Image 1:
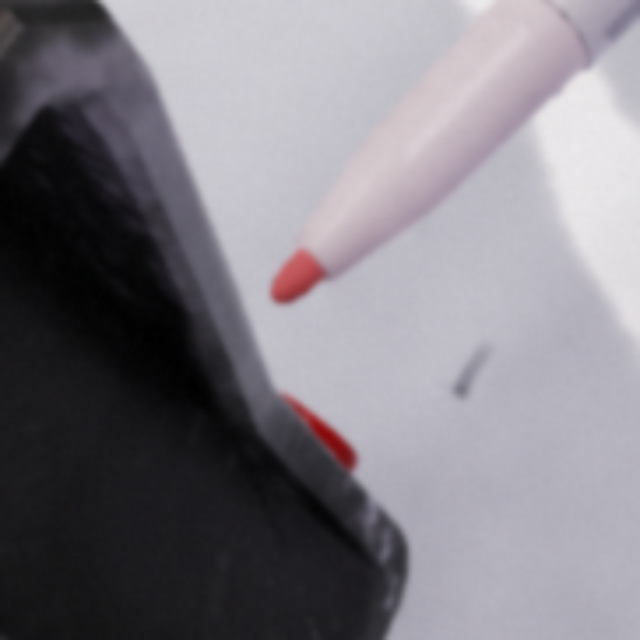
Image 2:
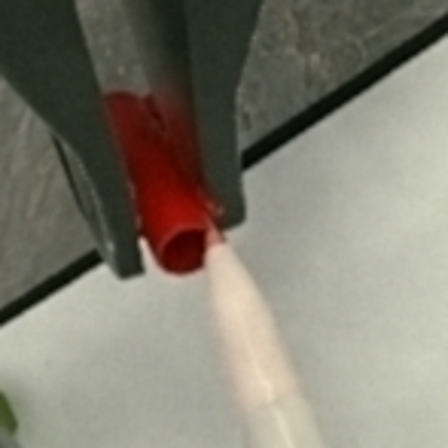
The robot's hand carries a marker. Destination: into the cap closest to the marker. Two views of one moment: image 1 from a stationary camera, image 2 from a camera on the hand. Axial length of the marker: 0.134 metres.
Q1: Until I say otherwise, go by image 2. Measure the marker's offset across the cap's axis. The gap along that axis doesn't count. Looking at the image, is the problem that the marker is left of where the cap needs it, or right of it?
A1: It's right of it.
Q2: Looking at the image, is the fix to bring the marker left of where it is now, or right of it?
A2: The fix is to bring it left.
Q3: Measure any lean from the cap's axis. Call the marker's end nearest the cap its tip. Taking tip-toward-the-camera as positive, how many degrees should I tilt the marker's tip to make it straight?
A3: -6 degrees
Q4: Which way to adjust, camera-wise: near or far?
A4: Far.
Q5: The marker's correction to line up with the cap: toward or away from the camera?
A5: Away
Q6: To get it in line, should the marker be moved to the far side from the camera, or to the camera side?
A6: To the far side from the camera, 6.5 mm.
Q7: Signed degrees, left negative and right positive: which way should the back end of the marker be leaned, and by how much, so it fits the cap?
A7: +8°
